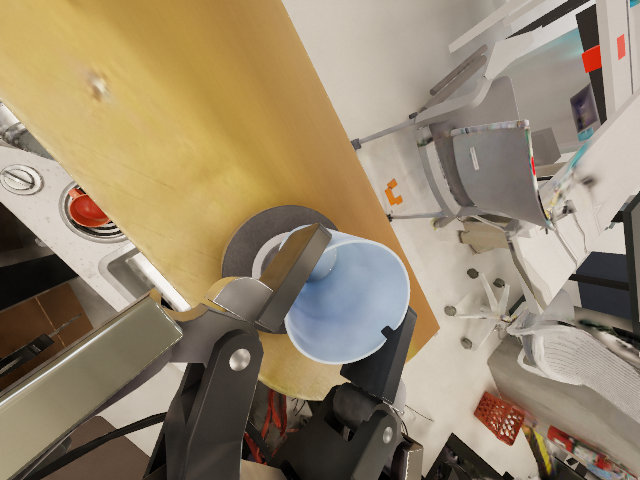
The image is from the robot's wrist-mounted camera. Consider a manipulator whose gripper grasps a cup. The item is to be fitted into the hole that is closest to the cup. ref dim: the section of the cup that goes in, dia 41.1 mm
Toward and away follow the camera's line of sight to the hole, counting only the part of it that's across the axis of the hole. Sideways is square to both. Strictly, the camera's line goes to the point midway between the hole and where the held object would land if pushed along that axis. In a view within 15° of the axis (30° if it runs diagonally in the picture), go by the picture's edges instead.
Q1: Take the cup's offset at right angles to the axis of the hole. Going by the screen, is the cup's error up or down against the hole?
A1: The error is up on the screen.
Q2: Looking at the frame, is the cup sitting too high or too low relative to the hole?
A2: Too high
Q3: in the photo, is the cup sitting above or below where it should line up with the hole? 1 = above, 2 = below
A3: 1
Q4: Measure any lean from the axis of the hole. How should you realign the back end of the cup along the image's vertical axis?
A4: Tilt it up
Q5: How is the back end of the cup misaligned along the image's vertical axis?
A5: Tilted down
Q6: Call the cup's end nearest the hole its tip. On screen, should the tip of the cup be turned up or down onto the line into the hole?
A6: down
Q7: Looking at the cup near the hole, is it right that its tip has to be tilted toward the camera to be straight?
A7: Yes
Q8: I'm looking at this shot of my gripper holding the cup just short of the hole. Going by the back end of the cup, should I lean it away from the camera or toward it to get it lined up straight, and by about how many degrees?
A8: Away from the camera, 2°
